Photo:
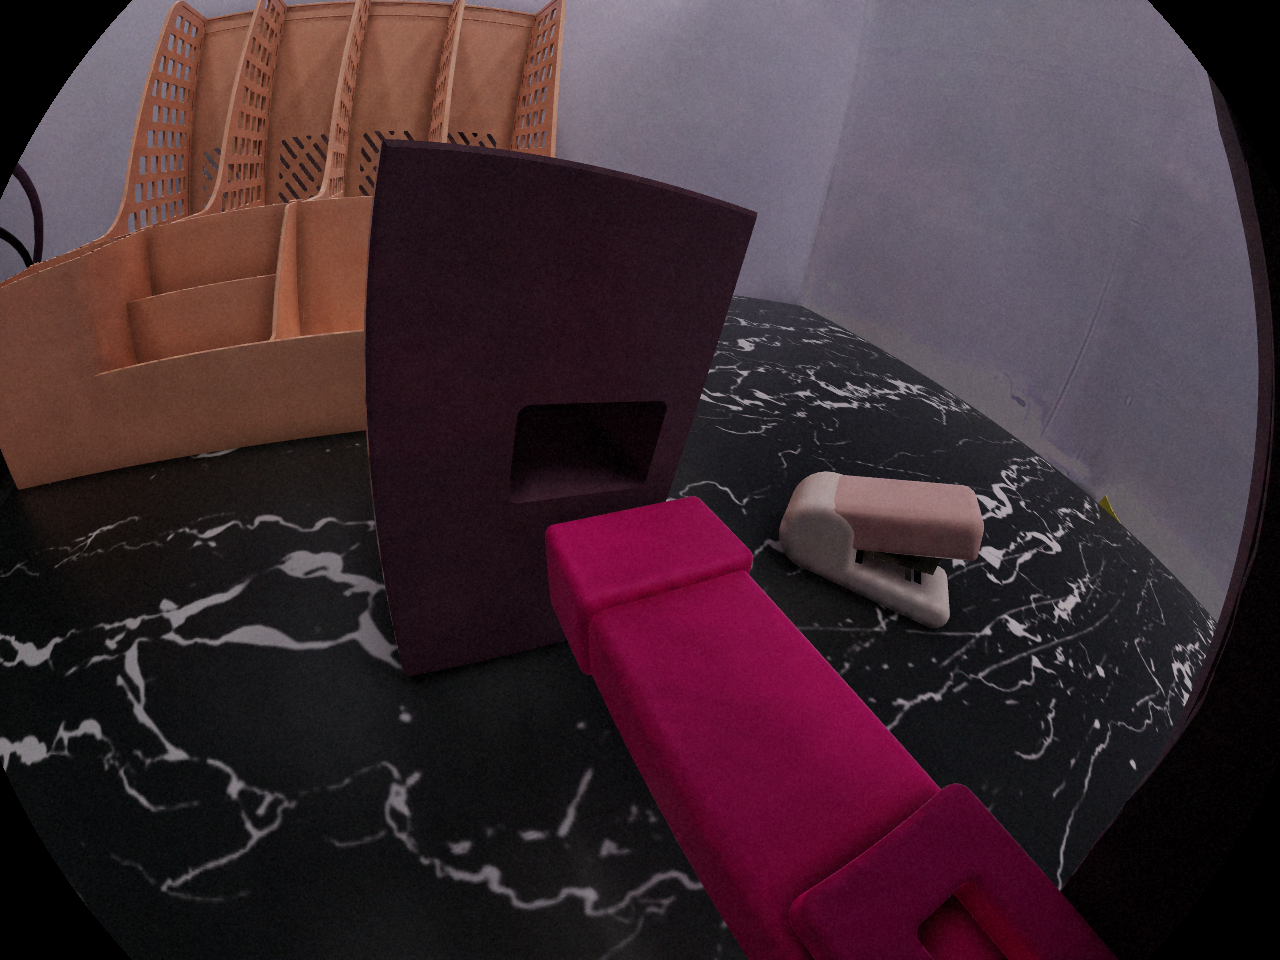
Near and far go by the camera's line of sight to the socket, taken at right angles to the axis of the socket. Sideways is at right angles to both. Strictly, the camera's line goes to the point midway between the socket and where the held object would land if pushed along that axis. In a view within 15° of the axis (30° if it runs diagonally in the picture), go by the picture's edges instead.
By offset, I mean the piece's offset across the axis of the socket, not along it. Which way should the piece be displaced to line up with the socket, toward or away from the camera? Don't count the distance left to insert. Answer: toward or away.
toward
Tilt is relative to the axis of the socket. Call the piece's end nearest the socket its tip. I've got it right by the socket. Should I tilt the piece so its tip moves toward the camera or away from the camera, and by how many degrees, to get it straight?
Tip toward the camera, 9.3°
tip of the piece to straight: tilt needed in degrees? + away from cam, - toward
-9.3°
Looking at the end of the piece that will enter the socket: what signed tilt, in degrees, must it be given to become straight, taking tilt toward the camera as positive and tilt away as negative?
9.3°
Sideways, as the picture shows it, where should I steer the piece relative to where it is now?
Further right
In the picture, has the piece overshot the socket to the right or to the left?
It has overshot to the left.
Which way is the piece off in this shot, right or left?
It's off to the left.
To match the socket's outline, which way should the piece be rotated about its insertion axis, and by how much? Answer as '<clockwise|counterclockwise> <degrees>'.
clockwise 8.5
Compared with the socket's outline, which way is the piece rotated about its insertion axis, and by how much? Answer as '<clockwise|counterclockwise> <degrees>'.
counterclockwise 8.5
